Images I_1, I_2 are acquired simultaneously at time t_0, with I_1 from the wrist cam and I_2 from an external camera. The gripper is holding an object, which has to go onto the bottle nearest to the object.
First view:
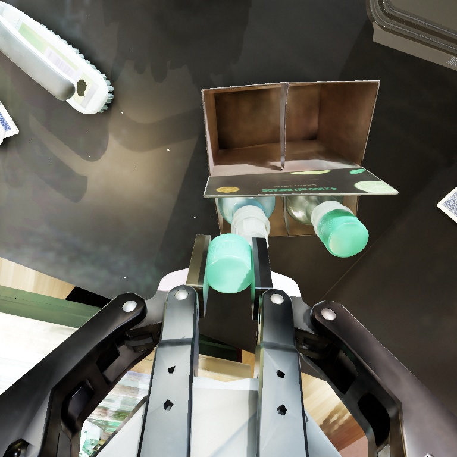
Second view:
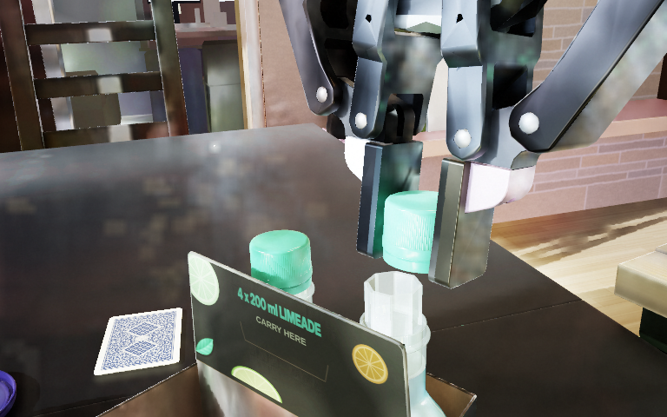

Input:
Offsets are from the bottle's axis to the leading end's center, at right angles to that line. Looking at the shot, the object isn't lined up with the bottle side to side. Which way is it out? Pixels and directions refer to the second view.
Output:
Right
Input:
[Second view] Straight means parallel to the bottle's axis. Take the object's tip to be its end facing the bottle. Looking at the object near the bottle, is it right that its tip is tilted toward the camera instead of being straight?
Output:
Yes
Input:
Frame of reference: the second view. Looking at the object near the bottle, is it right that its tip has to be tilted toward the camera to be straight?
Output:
No
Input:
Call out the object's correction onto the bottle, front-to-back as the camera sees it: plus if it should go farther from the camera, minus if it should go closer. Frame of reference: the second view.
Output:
+11.0 mm
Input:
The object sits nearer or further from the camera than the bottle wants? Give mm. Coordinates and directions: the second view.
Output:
Nearer, 11.0 mm.
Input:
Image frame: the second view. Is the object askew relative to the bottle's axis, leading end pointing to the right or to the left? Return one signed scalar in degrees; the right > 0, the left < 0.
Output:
-2
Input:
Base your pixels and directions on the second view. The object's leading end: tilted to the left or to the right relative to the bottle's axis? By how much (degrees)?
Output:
left, 2°
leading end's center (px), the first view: (229, 252)
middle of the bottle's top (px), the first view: (252, 243)
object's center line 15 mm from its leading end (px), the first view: (229, 269)
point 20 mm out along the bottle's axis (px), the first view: (255, 262)
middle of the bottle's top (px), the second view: (393, 283)
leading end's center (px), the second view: (421, 258)
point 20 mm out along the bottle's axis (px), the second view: (392, 230)
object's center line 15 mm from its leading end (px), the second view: (423, 214)
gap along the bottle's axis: 0.0149 m
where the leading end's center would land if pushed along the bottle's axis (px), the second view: (420, 299)
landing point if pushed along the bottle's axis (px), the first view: (229, 238)
